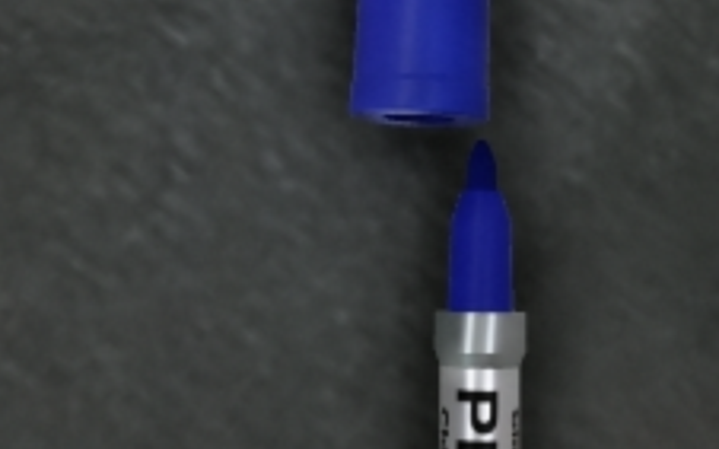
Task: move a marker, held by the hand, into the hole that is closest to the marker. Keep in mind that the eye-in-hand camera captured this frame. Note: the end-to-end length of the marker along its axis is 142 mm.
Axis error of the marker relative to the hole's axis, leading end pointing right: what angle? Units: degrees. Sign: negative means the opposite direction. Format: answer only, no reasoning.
-1.3
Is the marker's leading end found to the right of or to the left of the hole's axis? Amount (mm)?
9 mm right
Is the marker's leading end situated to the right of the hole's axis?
Yes
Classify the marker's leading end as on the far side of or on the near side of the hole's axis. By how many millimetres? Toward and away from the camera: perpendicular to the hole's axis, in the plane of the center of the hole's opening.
Can't tell exactly from this view: somewhere between 1 mm to the near side and 14 mm to the far side. I'd look again from closer, or from another side.
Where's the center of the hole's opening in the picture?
(419, 118)
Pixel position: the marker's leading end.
(481, 140)
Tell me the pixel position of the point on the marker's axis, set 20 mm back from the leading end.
(480, 289)
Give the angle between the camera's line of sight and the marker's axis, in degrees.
82.7
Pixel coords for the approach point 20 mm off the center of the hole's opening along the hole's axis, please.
(412, 266)
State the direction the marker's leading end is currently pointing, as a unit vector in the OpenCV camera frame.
[0.02, -0.98, 0.19]
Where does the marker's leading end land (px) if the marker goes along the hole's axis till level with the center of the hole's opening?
(482, 122)
